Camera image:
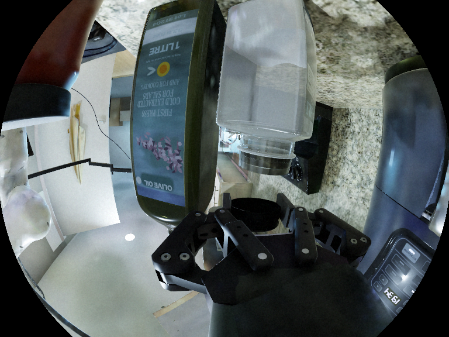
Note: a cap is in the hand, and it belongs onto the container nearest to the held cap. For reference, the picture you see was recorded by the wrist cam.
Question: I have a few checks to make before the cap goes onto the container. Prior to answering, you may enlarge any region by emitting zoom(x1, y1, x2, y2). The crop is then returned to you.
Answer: zoom(210, 150, 320, 260)
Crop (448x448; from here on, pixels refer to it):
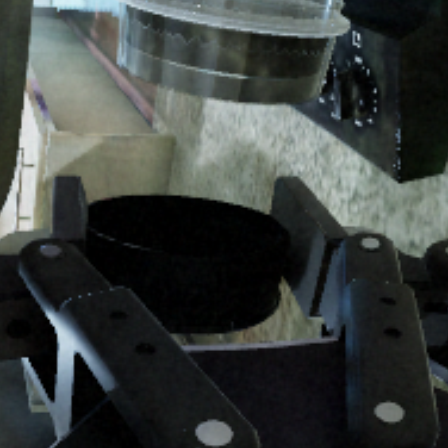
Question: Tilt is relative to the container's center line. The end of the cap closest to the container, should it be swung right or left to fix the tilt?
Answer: It should be swung right.
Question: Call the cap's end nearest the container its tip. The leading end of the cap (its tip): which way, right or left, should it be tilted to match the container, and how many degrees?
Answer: Right, 4°
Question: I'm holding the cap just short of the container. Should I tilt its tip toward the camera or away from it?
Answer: Toward the camera.
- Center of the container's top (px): (219, 73)
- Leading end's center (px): (184, 221)
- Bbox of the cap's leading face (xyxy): [76, 194, 290, 257]
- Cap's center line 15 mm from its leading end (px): (177, 275)
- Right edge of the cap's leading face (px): (290, 231)
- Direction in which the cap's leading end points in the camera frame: [0.07, -1.00, -0.07]
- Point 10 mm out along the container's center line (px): (213, 114)
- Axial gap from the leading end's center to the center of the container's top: 39.0 mm
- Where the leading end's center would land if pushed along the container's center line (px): (208, 72)
